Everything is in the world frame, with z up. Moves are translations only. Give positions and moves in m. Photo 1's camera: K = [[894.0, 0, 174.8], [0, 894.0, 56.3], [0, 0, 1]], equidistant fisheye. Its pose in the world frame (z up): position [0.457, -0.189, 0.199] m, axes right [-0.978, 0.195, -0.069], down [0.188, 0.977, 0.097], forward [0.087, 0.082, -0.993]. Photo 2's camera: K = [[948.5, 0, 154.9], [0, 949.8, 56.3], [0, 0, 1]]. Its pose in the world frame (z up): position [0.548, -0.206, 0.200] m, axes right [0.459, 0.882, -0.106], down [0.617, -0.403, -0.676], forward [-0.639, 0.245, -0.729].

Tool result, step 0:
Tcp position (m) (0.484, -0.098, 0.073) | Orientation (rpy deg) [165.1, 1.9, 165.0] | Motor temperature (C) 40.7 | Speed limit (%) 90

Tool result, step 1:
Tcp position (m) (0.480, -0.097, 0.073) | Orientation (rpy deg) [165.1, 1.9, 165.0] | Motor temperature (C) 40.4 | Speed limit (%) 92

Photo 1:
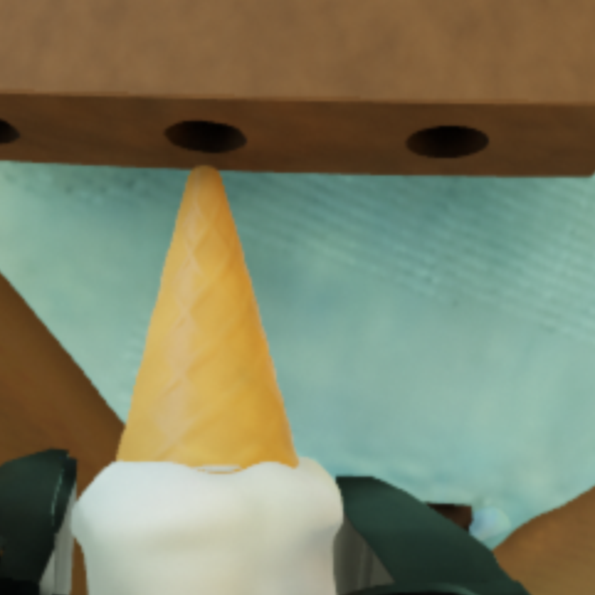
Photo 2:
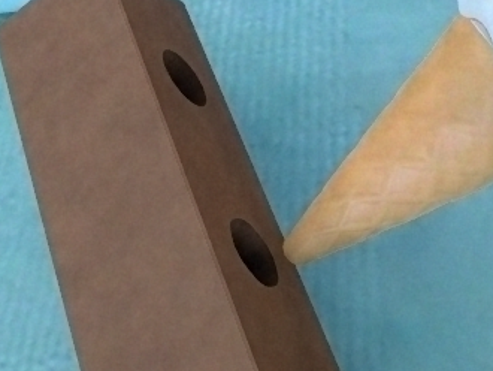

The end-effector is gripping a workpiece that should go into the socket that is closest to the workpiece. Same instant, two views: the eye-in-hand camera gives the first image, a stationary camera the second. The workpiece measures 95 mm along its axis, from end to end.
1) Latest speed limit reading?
92%
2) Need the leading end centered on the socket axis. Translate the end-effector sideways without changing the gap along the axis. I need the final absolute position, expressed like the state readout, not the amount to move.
(0.479, -0.101, 0.079)
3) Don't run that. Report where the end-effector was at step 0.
(0.484, -0.098, 0.073)
